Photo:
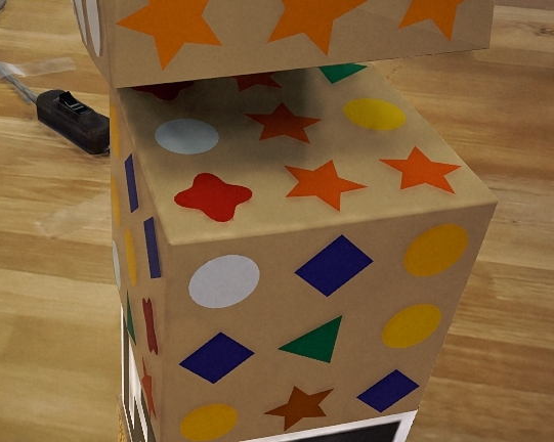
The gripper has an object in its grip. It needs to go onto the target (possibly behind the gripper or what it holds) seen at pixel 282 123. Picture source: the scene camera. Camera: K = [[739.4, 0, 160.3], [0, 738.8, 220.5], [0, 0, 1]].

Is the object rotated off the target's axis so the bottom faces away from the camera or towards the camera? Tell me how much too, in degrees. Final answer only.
17 degrees towards
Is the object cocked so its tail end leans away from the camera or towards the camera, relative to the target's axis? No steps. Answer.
away
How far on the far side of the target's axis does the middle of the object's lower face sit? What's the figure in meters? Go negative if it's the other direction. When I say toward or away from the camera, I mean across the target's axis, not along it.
0.0001
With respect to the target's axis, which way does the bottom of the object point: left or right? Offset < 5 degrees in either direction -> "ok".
right
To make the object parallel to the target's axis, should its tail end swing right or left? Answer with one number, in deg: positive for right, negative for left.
9
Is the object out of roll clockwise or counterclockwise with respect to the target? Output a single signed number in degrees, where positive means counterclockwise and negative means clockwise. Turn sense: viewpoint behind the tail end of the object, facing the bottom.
-1
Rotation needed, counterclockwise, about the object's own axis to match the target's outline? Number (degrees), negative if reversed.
1
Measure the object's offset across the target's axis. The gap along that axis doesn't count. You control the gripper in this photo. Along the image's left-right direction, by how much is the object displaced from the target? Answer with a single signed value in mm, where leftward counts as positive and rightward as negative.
+7.1 mm
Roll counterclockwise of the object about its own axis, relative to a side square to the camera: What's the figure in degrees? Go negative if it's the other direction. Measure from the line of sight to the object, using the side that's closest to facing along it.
17
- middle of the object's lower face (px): [252, 45]
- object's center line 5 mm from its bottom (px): [251, 16]
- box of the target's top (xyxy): [105, 43, 506, 241]
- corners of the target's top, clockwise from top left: [105, 64], [359, 43], [506, 198], [168, 241]
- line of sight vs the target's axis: 59 degrees
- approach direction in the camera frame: [-0.03, 0.77, 0.64]
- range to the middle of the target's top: 14.0 cm
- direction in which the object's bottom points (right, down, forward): [0.07, 0.93, 0.36]
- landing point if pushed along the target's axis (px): [244, 118]
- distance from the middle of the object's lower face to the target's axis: 0.0071 m
